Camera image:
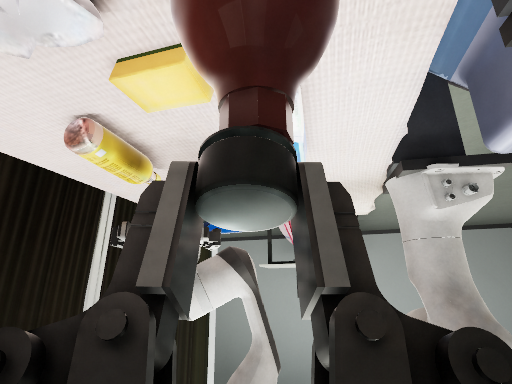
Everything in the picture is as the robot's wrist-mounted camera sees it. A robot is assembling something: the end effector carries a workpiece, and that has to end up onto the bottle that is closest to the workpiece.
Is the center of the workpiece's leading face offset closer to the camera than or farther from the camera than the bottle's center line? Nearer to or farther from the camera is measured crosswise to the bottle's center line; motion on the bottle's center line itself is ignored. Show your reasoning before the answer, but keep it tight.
Leading end at x=247, y=160, bottle at x=256, y=143
Gap along the axis ≈ 6.6 mm
Pushed straight on, it lands at x=247, y=140
Its miss has a component of 2.8 px closer to the camera
Scale that way ≈ 1.48 px/mm
Offset = 2.8 / 1.48 = 1.9 mm
Final answer: Closer
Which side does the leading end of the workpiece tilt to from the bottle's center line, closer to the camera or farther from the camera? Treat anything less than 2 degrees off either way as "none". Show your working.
Leading end at x=247, y=160
10 mm back along its center line: x=247, y=188
If it were straight, that would be at x=247, y=191
The difference has a component of 2.5 px closer to the camera
At about 1.06 px/mm, that's 2.5 / 1.06 = 2.4 mm
Its rear end leans asin(2.4 / 10) = 14° that way, so its leading end points farther from the camera
Final answer: Farther
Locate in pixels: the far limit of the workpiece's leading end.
x=248, y=186
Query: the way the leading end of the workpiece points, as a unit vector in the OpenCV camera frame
[0.01, -0.86, 0.51]
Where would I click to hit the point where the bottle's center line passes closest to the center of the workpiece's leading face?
x=256, y=162
